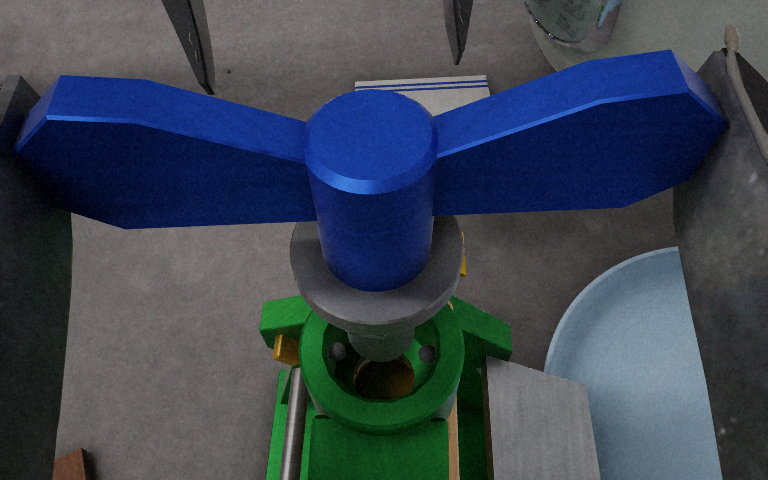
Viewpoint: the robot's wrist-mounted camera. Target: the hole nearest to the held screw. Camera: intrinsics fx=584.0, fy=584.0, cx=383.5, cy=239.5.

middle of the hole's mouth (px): (380, 344)
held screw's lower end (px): (381, 333)
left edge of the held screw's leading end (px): (348, 335)
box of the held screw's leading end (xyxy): [348, 303, 414, 365]
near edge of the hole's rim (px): (384, 399)
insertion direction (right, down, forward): [0.02, 0.54, 0.84]
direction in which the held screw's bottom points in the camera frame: [0.02, 0.54, 0.84]
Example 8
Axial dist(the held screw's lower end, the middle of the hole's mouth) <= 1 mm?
yes
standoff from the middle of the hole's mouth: 0.3 mm
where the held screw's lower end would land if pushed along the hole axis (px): (381, 334)
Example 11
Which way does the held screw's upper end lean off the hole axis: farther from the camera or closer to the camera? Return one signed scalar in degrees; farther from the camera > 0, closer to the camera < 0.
0
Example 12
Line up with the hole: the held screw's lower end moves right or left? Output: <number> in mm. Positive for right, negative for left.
-0.2
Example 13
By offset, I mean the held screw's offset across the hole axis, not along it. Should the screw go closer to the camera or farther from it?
Closer
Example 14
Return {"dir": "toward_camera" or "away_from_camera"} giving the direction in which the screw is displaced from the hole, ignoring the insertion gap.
{"dir": "away_from_camera"}
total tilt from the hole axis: 0°
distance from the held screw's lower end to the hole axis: 2.0 mm
